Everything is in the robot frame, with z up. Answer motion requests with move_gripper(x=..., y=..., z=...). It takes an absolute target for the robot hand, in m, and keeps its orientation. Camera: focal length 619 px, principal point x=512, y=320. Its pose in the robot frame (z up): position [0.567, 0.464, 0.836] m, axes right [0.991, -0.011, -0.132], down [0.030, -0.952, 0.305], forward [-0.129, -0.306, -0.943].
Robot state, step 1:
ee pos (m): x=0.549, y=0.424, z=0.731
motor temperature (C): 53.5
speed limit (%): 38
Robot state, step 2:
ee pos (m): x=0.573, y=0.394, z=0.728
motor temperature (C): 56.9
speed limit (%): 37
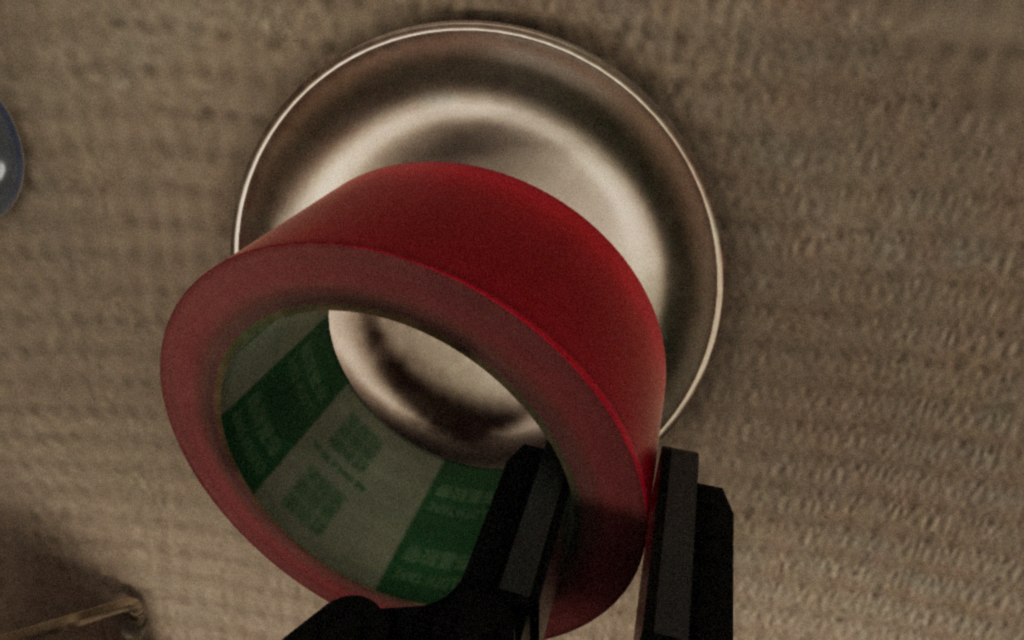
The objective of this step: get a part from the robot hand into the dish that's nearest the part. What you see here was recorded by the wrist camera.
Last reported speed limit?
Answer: 37%
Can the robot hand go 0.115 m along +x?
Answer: move_gripper(x=0.688, y=0.394, z=0.728)
